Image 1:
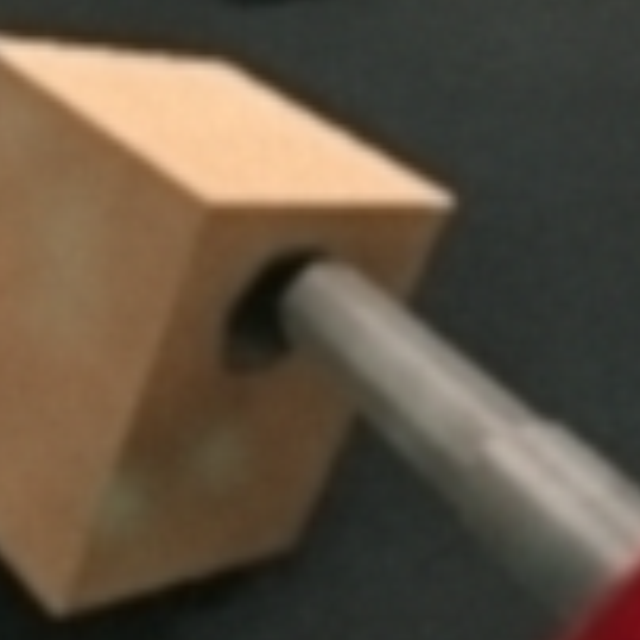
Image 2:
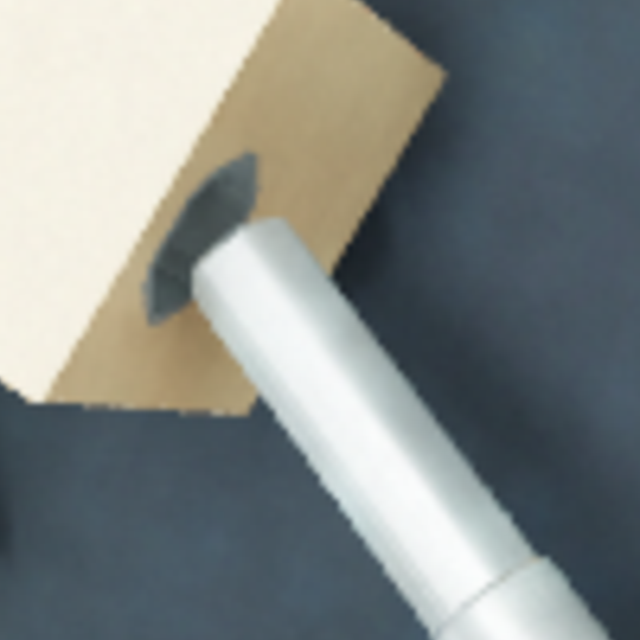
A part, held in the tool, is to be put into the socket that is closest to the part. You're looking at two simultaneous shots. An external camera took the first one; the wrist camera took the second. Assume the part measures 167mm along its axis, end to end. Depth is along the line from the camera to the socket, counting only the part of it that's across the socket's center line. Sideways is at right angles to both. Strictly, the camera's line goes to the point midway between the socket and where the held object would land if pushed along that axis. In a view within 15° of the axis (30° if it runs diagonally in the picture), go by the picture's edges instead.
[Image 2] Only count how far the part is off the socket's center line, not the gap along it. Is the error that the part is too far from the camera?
No
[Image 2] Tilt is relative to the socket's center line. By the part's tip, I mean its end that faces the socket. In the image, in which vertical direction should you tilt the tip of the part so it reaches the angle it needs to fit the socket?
Down
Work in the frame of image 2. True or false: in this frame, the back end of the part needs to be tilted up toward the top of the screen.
True
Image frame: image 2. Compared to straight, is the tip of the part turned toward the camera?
No
